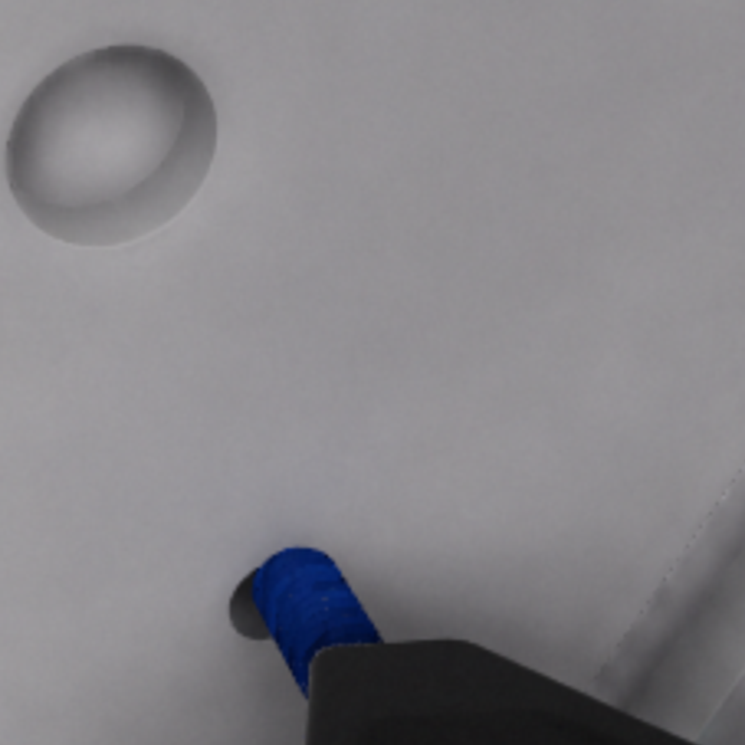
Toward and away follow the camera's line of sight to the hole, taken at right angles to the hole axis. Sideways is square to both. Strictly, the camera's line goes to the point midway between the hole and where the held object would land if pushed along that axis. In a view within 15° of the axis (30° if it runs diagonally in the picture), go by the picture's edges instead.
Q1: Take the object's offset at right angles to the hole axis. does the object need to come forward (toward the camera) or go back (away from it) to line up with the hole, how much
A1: back, 2 mm
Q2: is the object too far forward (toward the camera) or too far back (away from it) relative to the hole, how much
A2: too far forward, 2 mm
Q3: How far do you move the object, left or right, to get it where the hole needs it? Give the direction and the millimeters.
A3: 2 mm left
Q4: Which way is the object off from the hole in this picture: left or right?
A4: right
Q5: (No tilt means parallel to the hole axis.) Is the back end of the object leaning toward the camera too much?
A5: Yes
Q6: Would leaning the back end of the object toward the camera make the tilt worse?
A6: Yes
